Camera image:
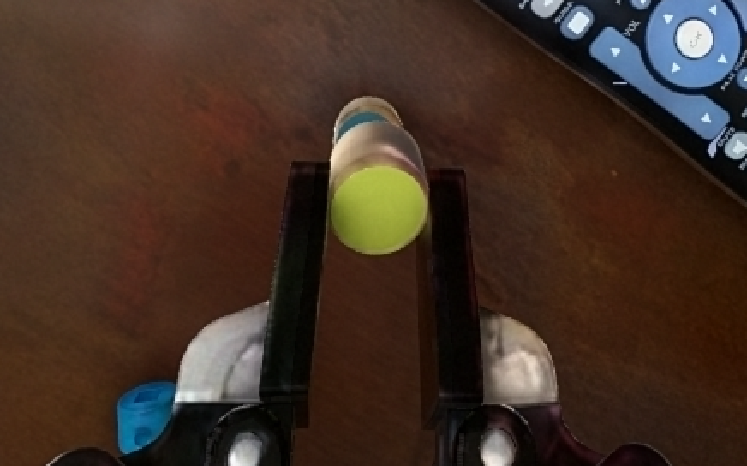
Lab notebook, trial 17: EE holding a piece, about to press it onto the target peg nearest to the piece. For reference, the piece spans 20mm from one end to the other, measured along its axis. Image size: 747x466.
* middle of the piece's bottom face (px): x=376, y=163
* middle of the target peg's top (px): x=370, y=142
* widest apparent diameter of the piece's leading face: 92 px
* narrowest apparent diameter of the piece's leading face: 86 px
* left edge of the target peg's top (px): x=333, y=142
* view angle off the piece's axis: 23 degrees
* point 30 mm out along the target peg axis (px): x=374, y=168
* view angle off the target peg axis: 10 degrees

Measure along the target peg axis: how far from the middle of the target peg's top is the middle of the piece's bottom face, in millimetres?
Can't tell exactly from nearly end-on: roughly 18 to 38 mm. A look from the side would settle it.
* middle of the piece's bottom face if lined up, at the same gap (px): x=375, y=172
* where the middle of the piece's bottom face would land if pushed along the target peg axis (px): x=370, y=134

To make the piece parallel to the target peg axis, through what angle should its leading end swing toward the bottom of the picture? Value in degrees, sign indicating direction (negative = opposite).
+11

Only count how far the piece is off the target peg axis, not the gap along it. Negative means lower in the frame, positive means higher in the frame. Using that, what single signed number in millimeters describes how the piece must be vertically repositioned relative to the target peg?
-1.8 mm
